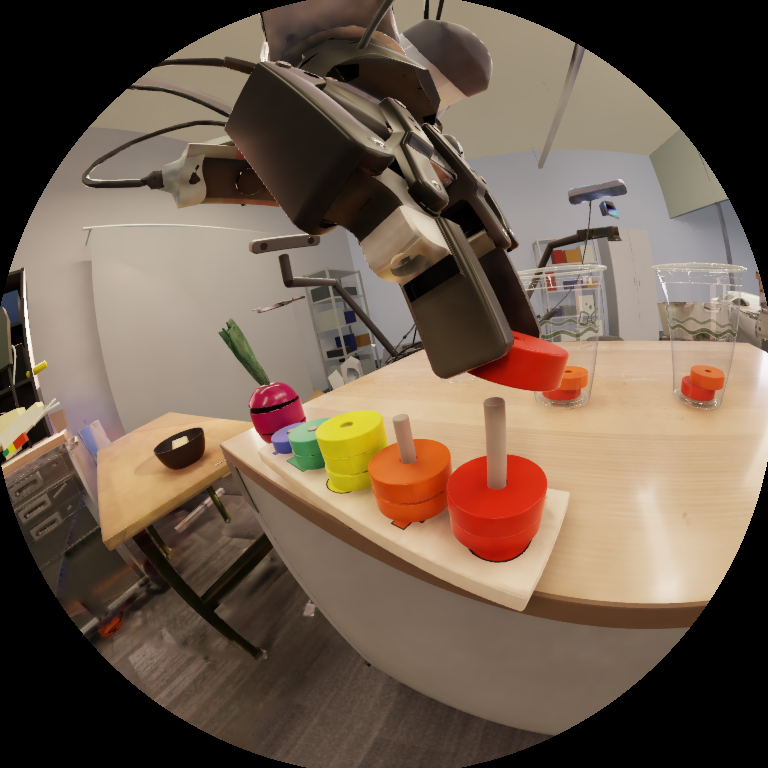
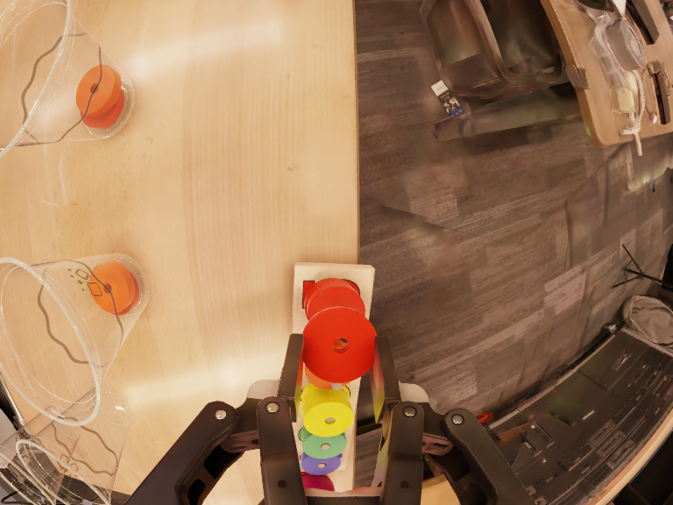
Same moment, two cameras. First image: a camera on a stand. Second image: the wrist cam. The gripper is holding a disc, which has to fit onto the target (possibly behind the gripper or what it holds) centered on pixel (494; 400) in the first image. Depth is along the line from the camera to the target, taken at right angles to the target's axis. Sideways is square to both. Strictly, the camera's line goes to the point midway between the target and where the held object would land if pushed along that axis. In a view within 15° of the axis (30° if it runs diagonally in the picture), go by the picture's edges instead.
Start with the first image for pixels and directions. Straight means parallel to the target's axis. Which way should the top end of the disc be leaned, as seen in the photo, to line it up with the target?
Left
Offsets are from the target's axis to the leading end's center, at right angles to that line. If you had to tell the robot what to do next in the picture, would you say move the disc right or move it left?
I'd say move it left.
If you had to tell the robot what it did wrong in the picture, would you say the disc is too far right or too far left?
I'd say it's too far right.
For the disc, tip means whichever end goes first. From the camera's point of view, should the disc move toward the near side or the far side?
Toward the near side.
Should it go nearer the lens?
Yes
